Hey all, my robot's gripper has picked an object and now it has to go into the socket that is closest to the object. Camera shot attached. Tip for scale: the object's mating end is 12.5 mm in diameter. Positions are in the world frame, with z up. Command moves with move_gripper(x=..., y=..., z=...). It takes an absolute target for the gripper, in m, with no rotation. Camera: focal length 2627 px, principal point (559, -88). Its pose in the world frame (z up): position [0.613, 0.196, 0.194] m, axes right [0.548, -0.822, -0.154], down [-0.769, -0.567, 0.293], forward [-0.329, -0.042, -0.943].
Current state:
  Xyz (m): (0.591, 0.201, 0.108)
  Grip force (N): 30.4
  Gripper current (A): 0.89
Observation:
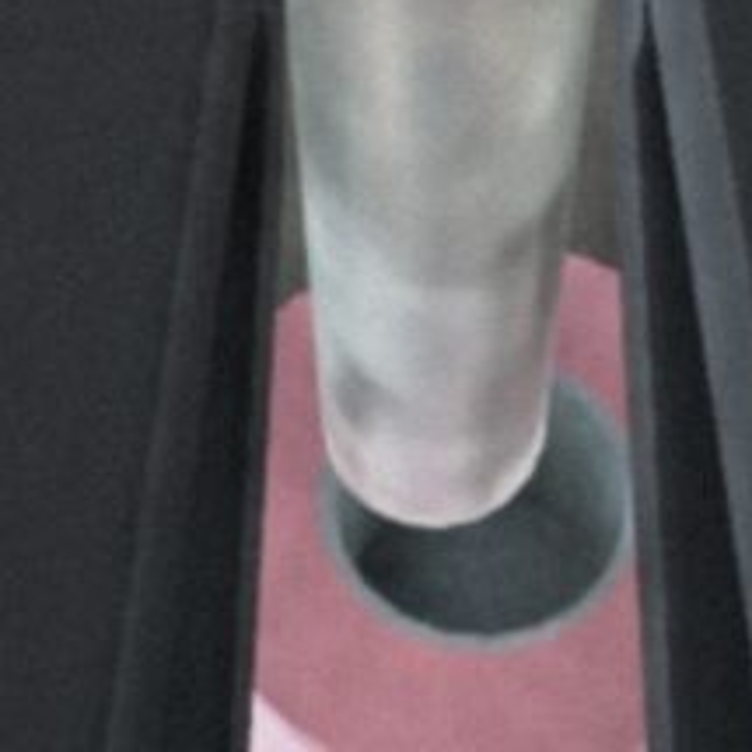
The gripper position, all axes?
(0.591, 0.201, 0.108)
